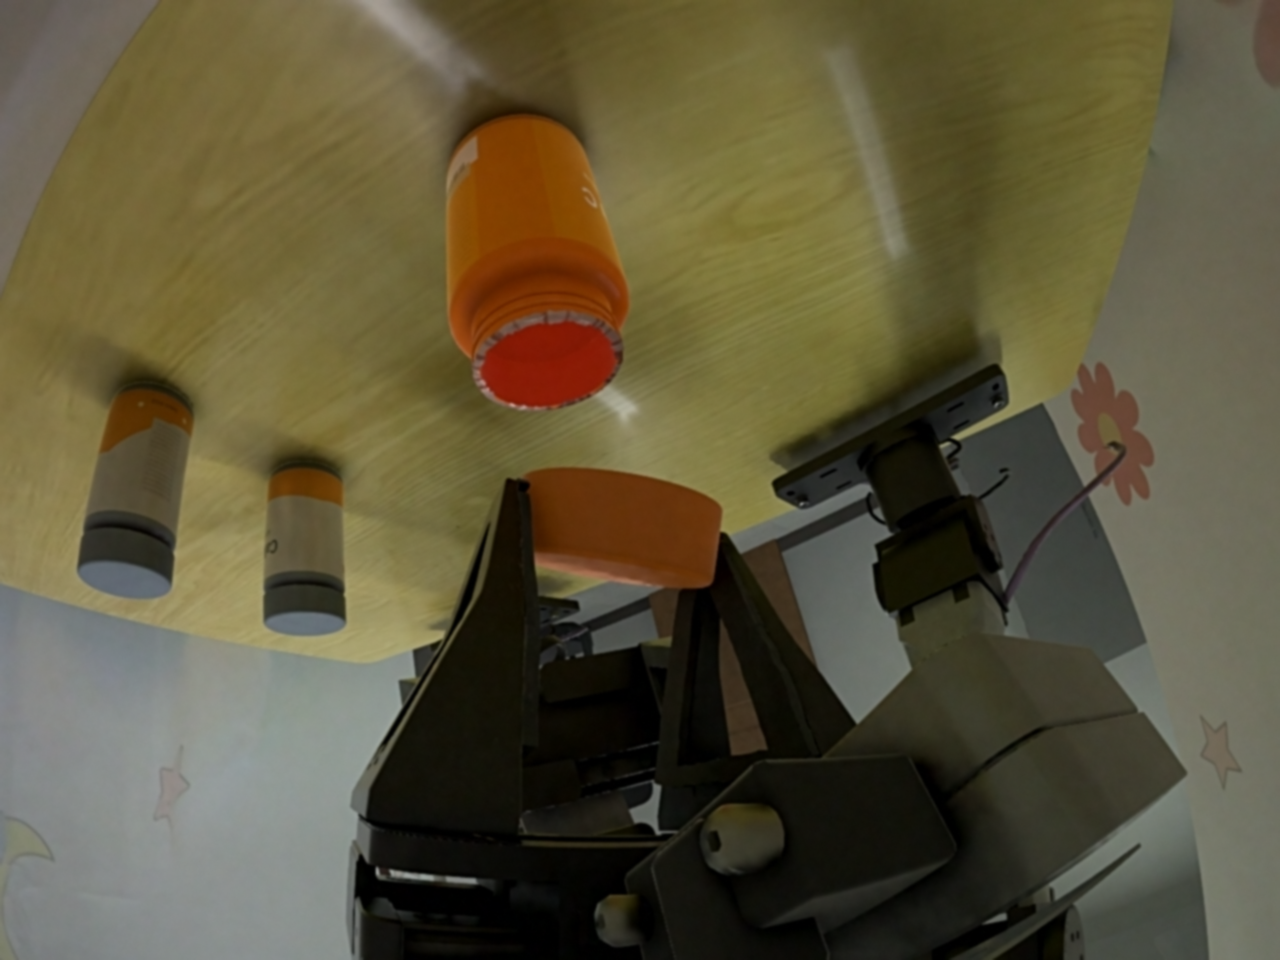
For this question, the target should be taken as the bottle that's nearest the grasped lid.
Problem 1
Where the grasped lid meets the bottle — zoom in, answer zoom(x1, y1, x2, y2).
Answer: zoom(400, 140, 810, 550)
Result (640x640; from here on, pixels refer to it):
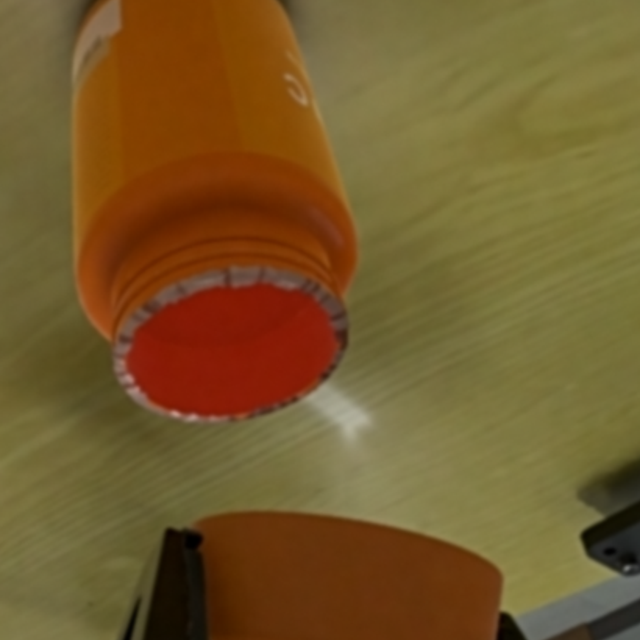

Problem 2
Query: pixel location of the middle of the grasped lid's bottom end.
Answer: (345,559)

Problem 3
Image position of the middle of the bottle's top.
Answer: (234,354)

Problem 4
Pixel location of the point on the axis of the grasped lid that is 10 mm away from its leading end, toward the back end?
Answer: (335,621)

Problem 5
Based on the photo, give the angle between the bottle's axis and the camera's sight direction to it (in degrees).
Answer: 51 deg

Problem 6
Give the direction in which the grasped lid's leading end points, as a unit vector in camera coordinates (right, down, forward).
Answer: [0.15, -0.96, 0.26]

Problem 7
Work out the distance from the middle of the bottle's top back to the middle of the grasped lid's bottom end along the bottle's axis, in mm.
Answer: 36.3 mm

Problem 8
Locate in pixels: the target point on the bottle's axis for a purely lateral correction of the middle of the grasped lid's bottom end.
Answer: (269,545)

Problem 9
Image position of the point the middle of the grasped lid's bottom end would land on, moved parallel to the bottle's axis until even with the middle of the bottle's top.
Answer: (303,378)

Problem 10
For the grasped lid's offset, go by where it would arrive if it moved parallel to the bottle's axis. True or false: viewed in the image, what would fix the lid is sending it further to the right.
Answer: False

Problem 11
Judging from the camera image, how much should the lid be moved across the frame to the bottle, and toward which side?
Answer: 10.8 mm toward the left

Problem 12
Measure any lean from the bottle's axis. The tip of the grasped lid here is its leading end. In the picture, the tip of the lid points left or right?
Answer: right

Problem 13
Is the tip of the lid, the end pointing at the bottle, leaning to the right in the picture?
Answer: Yes

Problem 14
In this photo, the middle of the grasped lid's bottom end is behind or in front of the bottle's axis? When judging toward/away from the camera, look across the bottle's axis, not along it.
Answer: behind

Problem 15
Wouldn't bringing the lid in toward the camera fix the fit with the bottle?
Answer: Yes

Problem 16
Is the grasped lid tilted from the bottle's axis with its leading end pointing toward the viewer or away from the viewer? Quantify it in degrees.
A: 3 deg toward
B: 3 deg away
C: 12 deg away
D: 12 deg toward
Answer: D

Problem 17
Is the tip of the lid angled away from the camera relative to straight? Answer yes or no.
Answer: no

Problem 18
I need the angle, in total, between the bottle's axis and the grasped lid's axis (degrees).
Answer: 24 deg
